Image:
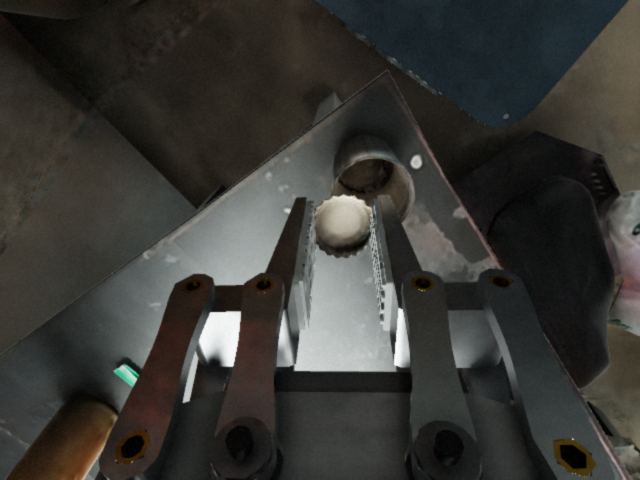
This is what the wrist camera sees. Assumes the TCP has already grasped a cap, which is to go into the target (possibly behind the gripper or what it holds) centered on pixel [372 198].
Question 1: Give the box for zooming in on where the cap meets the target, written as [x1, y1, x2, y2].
[180, 70, 450, 340]
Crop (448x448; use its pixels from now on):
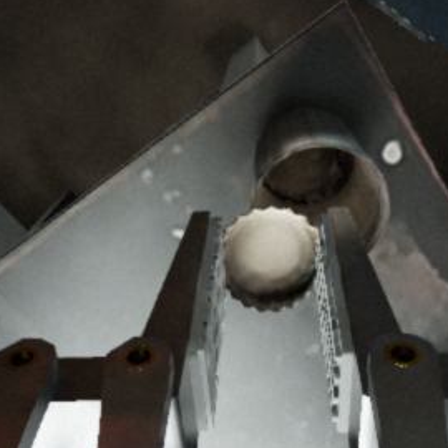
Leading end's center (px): (270, 253)
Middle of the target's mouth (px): (319, 212)
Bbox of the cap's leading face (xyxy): [223, 206, 318, 296]
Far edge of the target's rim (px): (326, 272)
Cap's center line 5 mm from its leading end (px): (270, 260)
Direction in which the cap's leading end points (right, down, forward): [0.06, -0.40, 0.92]
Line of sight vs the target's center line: 21°
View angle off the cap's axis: 21°
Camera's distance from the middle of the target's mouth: 16.3 cm
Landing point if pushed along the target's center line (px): (269, 241)
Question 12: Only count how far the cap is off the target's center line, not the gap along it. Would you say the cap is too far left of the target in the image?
Yes
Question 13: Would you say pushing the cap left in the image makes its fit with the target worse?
Yes
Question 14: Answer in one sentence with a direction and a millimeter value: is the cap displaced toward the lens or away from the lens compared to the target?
It is displaced 6.2 mm away from the lens.
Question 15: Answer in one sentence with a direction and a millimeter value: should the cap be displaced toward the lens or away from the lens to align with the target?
It should be displaced 6.2 mm toward the lens.
